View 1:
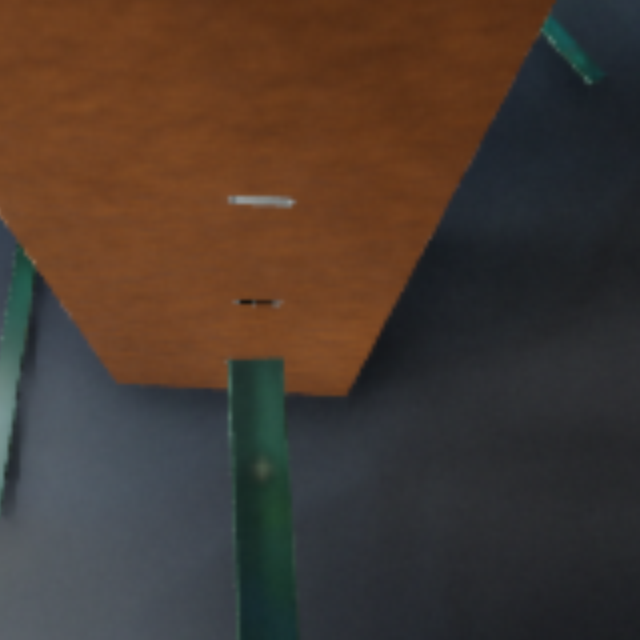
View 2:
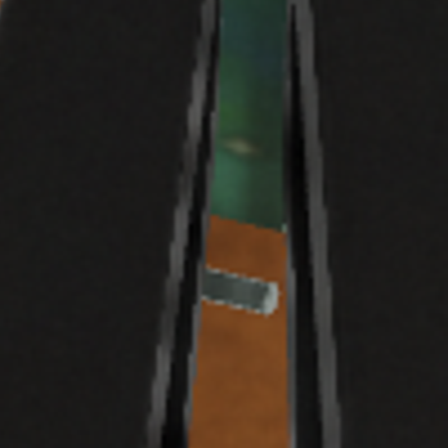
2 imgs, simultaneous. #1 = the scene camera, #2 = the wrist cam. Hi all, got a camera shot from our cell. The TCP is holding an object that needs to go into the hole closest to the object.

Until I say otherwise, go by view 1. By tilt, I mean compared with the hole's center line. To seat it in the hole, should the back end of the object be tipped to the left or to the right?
left

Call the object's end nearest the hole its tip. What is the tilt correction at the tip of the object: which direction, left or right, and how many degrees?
Right, 5°

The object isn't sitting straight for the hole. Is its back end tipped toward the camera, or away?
Away
